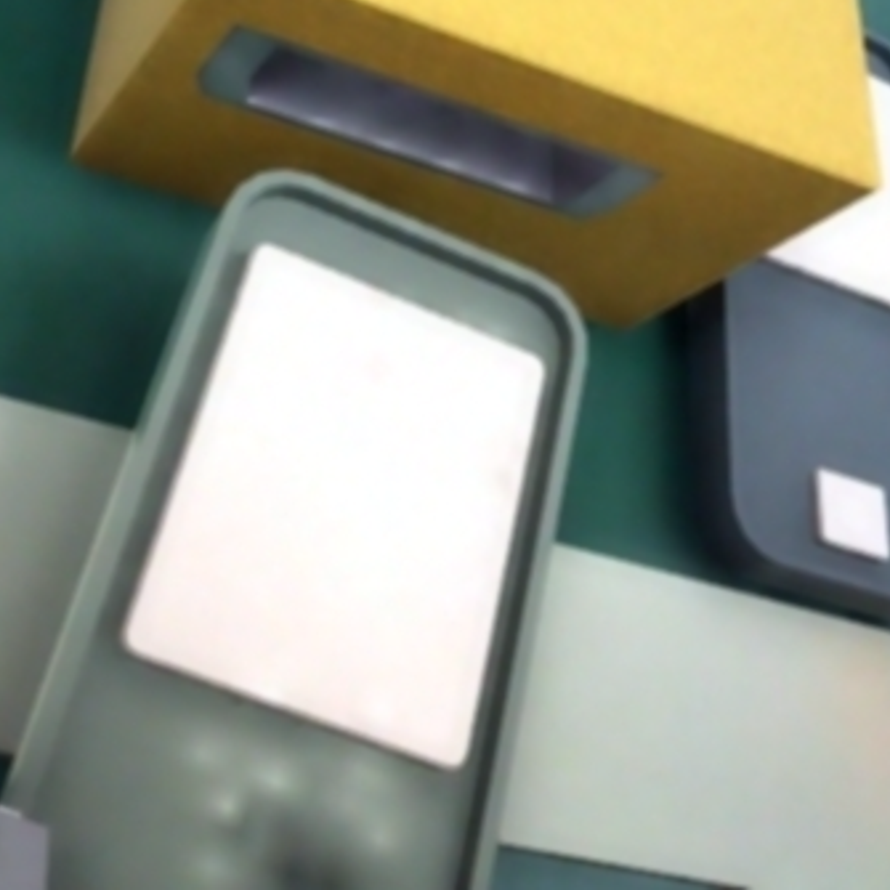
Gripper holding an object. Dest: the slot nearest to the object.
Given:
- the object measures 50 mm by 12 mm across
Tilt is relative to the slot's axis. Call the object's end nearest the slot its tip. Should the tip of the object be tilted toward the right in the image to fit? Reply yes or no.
no
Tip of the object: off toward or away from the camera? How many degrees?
Away, 2°
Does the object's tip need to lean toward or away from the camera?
It needs to lean toward the camera.
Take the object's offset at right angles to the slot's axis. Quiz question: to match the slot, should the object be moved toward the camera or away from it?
Toward it
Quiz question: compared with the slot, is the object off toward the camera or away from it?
Away from it
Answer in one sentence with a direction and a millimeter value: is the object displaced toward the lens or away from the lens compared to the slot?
It is displaced 4 mm away from the lens.
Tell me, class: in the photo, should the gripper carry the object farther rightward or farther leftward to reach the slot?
It should carry it farther rightward.
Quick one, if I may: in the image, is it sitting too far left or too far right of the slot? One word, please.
left
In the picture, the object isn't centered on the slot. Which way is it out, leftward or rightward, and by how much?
Leftward, 2 mm
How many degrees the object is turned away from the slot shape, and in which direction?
6° counterclockwise
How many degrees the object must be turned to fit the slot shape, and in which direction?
6° clockwise
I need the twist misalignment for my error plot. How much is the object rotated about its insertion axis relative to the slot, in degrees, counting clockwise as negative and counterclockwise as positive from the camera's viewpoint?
6°
